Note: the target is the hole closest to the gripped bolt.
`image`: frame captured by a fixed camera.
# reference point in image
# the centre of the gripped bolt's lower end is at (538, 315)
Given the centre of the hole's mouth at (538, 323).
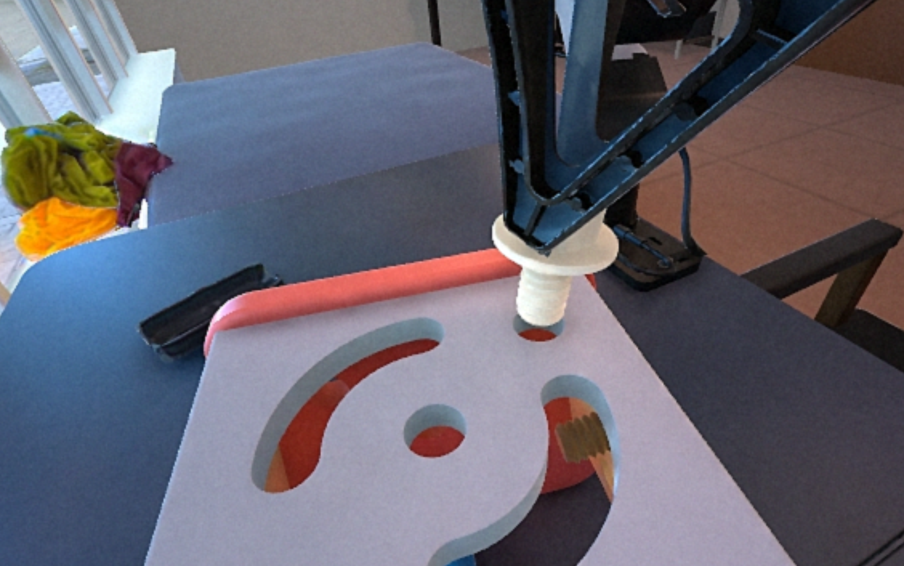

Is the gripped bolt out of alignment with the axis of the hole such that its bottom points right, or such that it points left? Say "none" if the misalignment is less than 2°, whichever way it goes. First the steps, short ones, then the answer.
Bottom at (538, 315)
20 mm back along its center line: (550, 257)
If it were straight, that would be at (540, 259)
The difference has a component of 10.4 px right
At about 3.76 px/mm, that's 10.4 / 3.76 = 2.8 mm
Its back end leans asin(2.8 / 20) = 8° that way, so its bottom points left
=> Left
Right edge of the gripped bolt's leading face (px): (560, 318)
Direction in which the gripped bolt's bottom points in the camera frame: [-0.07, 0.79, 0.60]
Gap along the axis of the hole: 4.0 mm
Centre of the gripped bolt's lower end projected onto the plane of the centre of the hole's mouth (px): (538, 325)
